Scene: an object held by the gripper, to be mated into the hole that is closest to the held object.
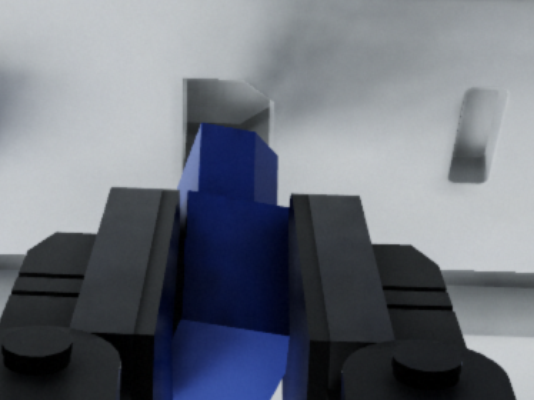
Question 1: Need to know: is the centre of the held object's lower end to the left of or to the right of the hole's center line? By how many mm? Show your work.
Leading end at (224, 179), hole at (227, 134)
Gap along the axis ≈ 9.7 mm
Pushed straight in, it lands at (226, 111)
Its miss has a component of 1.6 px to the left
Scale that way ≈ 8.71 px/mm
Offset = 1.6 / 8.71 = 0.2 mm
So: Left, 0.2 mm

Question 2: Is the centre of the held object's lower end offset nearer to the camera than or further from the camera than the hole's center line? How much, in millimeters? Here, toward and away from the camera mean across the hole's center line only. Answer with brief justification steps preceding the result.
Leading end at (224, 179), hole at (227, 134)
Gap along the axis ≈ 9.7 mm
Pushed straight in, it lands at (226, 111)
Its miss has a component of 22.6 px nearer to the camera
Scale that way ≈ 5.63 px/mm
Offset = 22.6 / 5.63 = 4.0 mm
So: Nearer, 4.0 mm

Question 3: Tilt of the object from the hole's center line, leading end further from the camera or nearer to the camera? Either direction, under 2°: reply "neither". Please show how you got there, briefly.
Leading end at (224, 179)
20 mm back along its center line: (218, 336)
If it were straight, that would be at (218, 335)
The difference has a component of 1.5 px further from the camera
At about 5.4 px/mm, that's 1.5 / 5.4 = 0.3 mm
Its rear end leans asin(0.3 / 20) = 1° that way, so its leading end points nearer to the camera
So: neither

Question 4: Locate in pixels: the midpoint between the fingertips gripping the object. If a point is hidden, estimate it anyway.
(230, 311)

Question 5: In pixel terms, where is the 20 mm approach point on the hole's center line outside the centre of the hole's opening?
(222, 278)

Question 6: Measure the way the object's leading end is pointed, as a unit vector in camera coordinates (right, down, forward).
[0.03, -0.74, 0.67]
